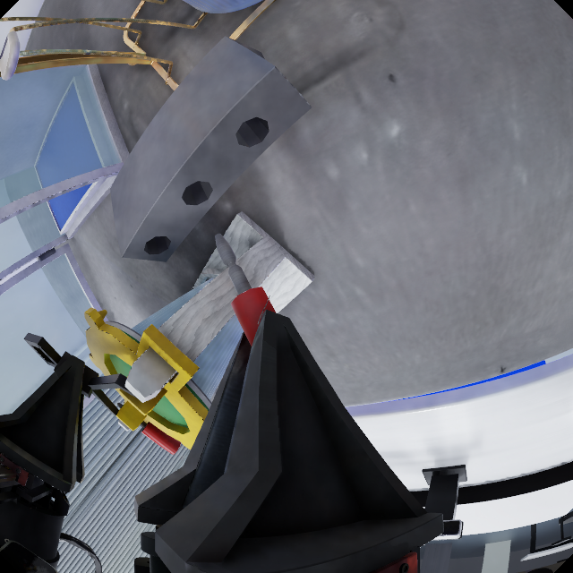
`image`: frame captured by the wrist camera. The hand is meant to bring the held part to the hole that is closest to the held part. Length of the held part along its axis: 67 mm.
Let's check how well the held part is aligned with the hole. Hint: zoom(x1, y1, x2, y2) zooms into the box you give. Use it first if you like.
zoom(140, 170, 370, 400)
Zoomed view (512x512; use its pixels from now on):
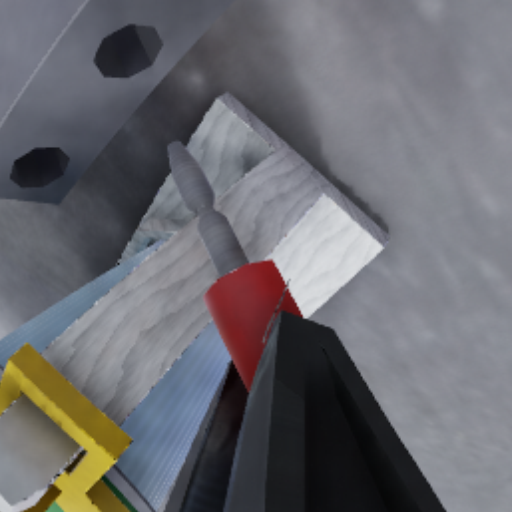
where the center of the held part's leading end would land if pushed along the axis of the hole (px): (133, 59)
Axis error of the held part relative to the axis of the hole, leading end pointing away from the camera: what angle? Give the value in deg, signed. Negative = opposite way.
-1
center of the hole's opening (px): (128, 52)
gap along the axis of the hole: 26.0 mm
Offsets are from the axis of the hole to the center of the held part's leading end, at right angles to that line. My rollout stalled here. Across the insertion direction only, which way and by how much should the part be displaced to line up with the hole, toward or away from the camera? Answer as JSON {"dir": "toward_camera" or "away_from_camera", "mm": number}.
{"dir": "toward_camera", "mm": 2.7}
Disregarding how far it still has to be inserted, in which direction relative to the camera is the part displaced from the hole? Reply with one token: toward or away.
away
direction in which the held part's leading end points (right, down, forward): [-0.47, -0.83, 0.29]
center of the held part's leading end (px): (173, 144)
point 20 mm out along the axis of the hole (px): (157, 116)
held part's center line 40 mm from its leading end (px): (259, 319)
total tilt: 1°
